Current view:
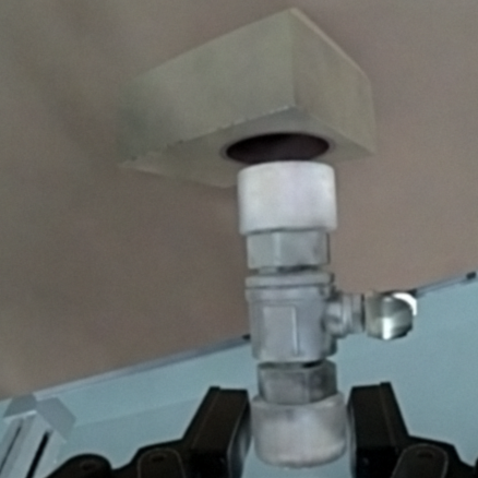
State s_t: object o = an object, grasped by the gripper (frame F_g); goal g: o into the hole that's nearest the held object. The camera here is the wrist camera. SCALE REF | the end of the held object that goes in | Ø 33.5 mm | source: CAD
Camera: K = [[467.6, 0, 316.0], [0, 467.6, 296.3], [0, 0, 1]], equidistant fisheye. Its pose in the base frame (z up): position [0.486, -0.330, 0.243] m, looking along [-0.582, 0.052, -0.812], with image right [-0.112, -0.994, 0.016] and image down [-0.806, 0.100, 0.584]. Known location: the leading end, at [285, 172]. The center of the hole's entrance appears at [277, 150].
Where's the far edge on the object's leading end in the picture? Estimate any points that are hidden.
[285, 181]

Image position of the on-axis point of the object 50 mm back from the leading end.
[292, 315]

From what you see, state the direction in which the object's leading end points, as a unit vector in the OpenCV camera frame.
[-0.05, -1.00, -0.05]

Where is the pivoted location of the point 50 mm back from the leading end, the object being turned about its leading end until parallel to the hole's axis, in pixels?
[295, 315]

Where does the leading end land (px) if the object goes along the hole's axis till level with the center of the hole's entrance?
[284, 152]

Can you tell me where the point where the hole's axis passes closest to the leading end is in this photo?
[279, 170]

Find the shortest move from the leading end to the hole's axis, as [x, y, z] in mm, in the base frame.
[2.3, 1.8, 3.2]

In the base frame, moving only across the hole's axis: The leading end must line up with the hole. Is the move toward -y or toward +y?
+y

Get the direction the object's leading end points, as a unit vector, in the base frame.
[0.84, -0.05, -0.54]

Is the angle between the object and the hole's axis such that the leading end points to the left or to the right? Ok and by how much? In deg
Right, 1°

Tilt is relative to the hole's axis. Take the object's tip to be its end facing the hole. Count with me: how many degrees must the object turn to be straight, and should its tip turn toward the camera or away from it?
2 degrees, away from the camera.

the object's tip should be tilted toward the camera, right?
no

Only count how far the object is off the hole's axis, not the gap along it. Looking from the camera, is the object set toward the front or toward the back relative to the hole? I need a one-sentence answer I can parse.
It is set toward the back.

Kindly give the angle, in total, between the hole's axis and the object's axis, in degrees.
2°
